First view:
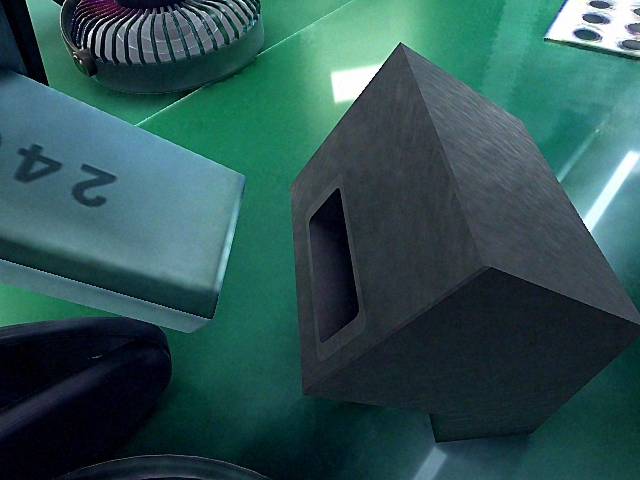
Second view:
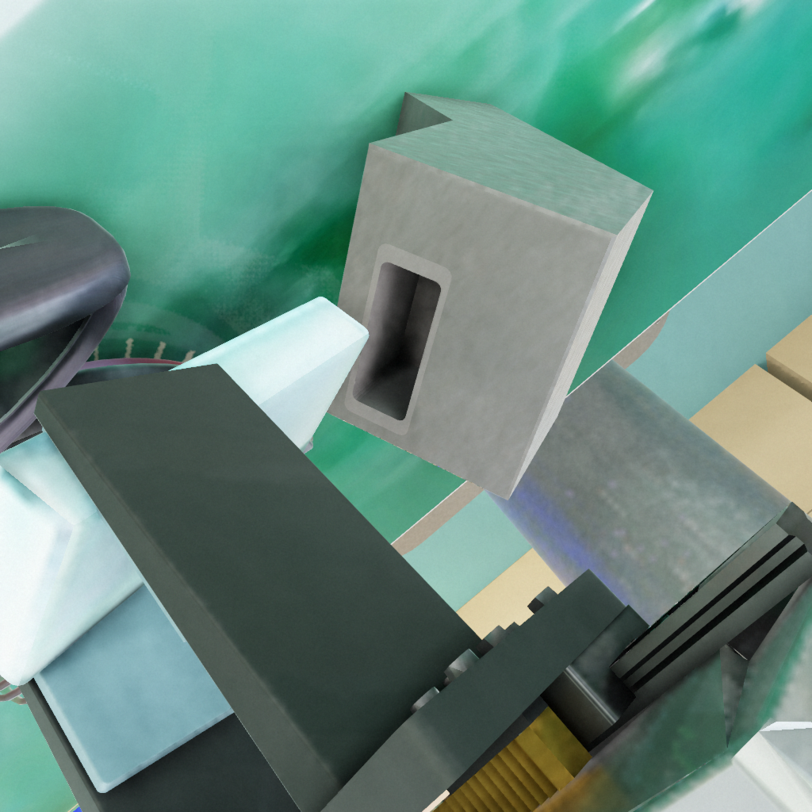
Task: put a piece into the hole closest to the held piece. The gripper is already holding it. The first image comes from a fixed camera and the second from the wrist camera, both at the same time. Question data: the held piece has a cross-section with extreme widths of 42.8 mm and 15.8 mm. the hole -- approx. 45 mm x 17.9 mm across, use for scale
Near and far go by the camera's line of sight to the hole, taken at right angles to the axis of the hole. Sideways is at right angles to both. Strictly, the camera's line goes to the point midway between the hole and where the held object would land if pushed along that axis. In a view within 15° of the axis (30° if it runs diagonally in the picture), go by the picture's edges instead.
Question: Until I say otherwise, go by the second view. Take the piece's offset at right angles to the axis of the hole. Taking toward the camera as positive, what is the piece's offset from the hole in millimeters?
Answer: -6 mm
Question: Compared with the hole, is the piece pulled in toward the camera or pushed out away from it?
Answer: Pushed out
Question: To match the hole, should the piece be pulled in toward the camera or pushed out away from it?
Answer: Pulled in
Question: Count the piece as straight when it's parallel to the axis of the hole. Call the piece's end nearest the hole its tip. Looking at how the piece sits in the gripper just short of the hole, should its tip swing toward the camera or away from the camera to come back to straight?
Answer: Its tip should swing 4° toward the camera.
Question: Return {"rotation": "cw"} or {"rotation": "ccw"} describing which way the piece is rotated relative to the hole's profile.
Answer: {"rotation": "cw"}
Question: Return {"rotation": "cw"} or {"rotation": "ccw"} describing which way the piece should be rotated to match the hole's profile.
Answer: {"rotation": "ccw"}
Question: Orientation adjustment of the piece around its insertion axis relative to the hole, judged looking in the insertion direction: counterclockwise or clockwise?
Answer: counterclockwise
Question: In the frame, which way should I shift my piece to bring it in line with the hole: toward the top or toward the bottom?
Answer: bottom
